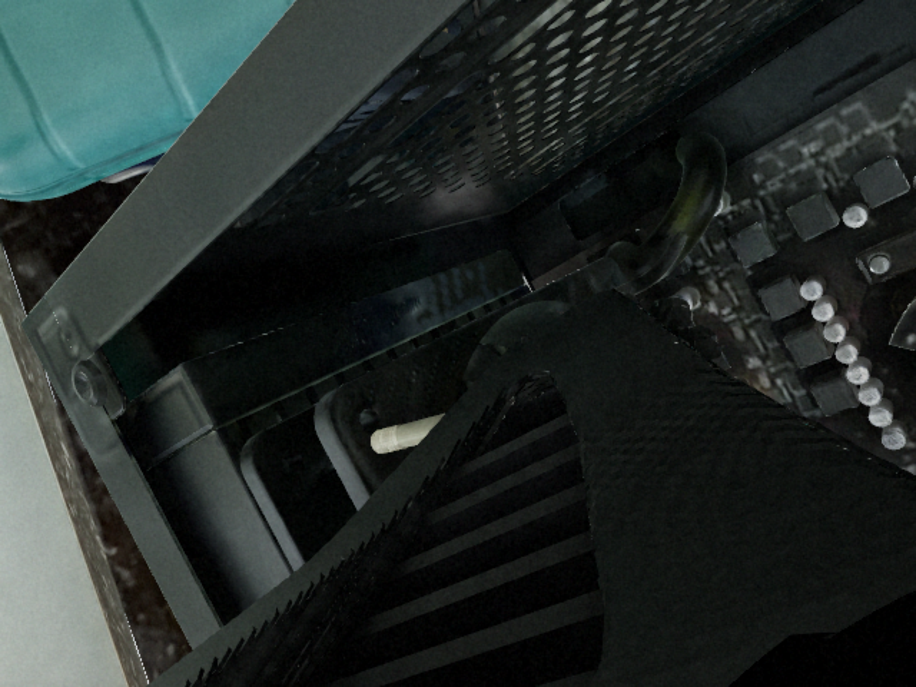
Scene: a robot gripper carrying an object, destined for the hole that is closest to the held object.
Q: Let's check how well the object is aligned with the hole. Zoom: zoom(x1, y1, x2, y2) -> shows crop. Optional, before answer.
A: zoom(300, 380, 460, 540)
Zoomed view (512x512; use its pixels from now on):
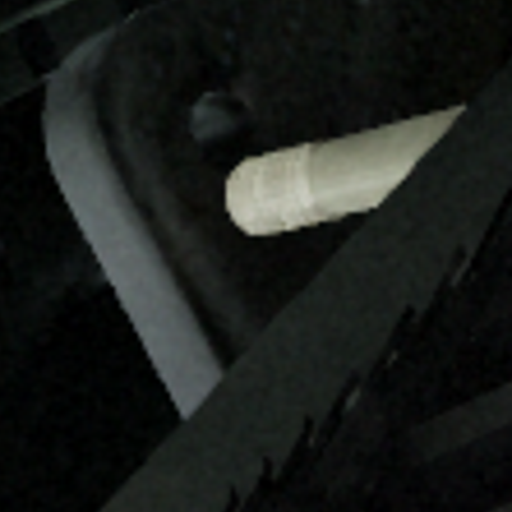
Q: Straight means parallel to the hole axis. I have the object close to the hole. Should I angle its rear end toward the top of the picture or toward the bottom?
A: Top
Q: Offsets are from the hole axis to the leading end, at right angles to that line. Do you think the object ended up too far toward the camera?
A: Yes
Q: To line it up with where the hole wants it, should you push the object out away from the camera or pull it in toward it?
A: Push out
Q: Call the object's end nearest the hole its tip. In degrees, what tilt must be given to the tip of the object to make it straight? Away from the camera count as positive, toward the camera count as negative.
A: -13.1°
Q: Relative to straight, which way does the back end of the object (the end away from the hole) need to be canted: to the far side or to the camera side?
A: Far side
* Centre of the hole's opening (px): (226, 135)
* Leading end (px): (253, 197)
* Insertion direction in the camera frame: [-0.71, 0.40, 0.58]
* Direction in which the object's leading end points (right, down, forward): [-0.61, 0.23, 0.75]
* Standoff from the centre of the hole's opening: 3 mm
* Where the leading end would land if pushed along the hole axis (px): (214, 217)
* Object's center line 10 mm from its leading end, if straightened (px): (403, 124)
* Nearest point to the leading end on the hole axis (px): (264, 115)
